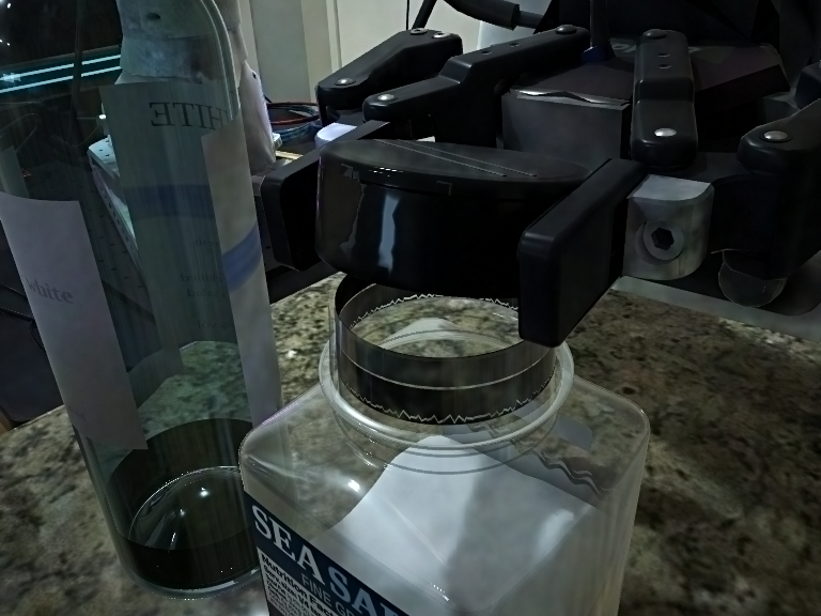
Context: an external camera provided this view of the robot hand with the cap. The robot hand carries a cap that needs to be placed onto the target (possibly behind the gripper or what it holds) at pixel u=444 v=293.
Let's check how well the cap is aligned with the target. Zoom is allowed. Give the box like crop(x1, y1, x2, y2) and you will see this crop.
crop(230, 90, 670, 530)
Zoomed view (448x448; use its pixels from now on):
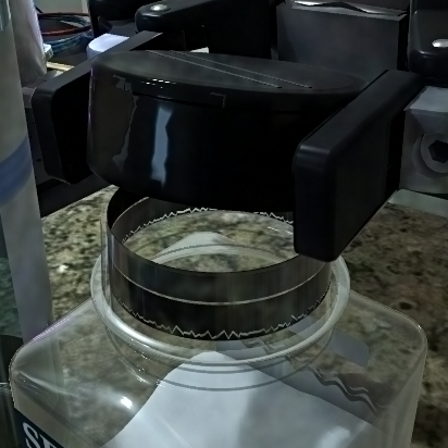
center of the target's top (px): [218, 206]
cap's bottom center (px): [221, 170]
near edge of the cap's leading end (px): [226, 211]
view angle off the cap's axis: 76°
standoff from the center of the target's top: 7 mm
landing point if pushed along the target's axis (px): [221, 200]

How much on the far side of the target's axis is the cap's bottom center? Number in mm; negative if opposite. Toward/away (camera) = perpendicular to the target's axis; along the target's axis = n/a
2

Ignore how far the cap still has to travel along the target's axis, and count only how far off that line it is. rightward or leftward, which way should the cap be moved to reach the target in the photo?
leftward

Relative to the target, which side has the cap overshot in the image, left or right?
Right

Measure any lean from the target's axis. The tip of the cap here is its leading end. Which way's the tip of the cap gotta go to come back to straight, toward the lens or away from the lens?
Away

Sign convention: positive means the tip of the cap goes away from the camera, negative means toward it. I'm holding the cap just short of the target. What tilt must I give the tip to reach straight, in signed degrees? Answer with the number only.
14

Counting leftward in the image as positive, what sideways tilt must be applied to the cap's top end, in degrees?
6°

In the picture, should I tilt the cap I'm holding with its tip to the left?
No
